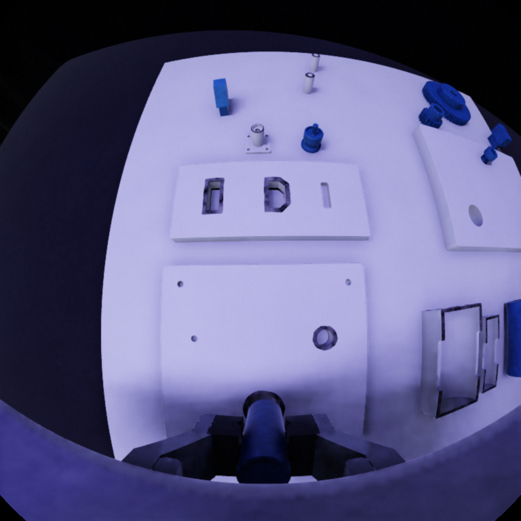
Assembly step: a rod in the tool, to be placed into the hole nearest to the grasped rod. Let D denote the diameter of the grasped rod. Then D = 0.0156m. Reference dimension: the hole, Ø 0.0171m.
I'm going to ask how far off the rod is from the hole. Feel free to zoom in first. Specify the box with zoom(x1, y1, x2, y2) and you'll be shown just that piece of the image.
zoom(180, 350, 310, 480)
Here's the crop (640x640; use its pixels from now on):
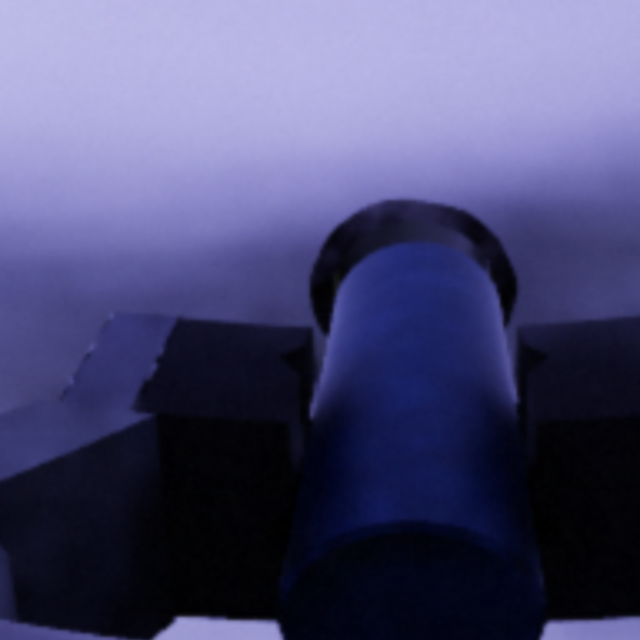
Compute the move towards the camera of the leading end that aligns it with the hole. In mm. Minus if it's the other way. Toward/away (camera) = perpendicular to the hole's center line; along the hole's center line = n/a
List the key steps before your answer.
Leading end at (417, 312), hole at (413, 293)
Gap along the axis ≈ 13.4 mm
Pushed straight in, it lands at (417, 264)
Its miss has a component of 28.6 px nearer to the camera
Scale that way ≈ 8.3 px/mm
Offset = 28.6 / 8.3 = 3.4 mm
Final answer: -3.4
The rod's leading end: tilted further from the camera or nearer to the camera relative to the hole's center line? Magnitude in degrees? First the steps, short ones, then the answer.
If it were straight, the rod would be seen about 23° from end-on
It's seen about 24° from end-on
Its back end leans 24 - 23 = 1° further from the camera, so its leading end points nearer to the camera
Final answer: nearer, 1 deg
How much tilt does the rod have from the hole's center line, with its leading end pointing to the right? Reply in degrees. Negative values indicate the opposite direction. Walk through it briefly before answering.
Leading end at (417, 312)
30 mm back along its center line: (414, 470)
If it were straight, that would be at (417, 465)
The difference has a component of 2.6 px to the left
At about 14.09 px/mm, that's 2.6 / 14.09 = 0.2 mm
Its back end leans asin(0.2 / 30) = 0° that way
Final answer: 0
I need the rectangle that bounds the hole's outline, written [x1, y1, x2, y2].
[333, 221, 495, 361]
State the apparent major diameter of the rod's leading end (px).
165 px
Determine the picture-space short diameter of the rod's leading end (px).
140 px
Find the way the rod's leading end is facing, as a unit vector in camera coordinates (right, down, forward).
[0.02, 0.21, 0.98]
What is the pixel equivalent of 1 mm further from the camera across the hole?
8.2
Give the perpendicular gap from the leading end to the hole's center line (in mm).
3.5 mm
